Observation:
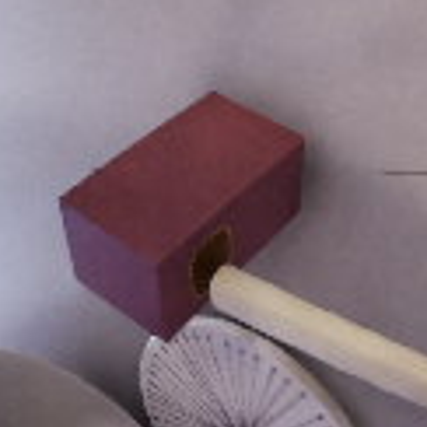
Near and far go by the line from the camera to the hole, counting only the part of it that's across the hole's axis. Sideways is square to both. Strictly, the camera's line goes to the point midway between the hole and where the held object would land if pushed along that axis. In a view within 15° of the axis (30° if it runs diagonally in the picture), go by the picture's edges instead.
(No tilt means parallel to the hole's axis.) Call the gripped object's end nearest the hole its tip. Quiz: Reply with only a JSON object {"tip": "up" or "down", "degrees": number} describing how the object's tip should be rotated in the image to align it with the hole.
{"tip": "up", "degrees": 5}

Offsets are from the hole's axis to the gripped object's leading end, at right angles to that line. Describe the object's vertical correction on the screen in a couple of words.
Move it up

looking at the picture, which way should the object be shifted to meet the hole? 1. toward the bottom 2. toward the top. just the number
2

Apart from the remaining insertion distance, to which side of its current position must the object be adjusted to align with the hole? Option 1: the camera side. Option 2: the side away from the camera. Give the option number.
2

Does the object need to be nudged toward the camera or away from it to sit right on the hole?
Away from it
